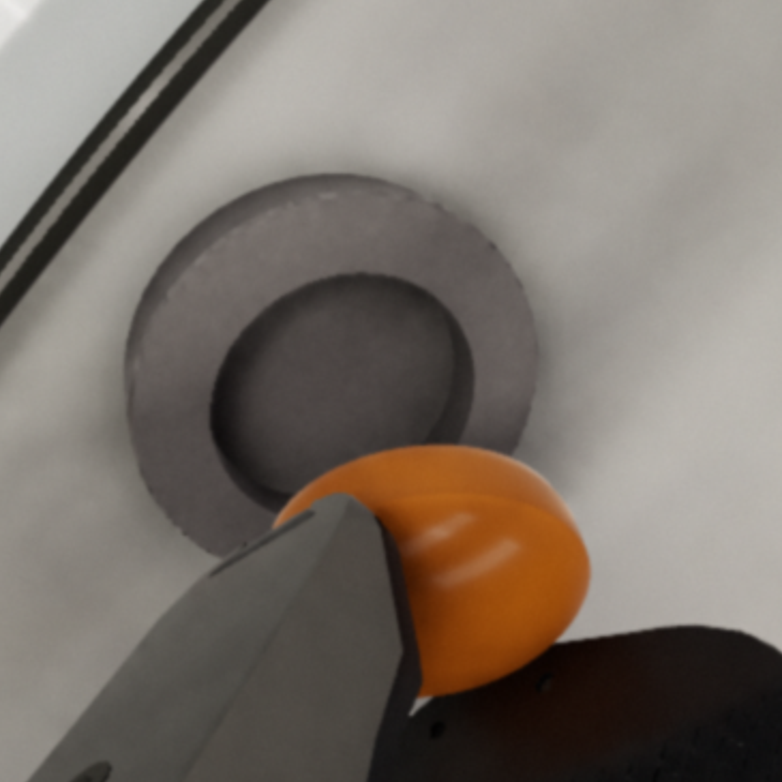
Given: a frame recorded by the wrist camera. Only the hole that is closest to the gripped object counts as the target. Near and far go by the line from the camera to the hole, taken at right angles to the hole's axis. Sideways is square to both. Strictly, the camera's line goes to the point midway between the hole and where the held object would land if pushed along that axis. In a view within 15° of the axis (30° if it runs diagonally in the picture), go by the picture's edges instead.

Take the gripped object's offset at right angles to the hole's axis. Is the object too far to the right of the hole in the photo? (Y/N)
N
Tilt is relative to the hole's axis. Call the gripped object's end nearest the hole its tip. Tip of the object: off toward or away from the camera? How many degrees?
Toward, 6°
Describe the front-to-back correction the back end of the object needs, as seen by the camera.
Leaning toward the camera
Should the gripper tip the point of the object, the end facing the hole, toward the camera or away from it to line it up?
Away from it
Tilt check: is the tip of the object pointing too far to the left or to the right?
right
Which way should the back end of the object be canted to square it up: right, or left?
It should be canted right.
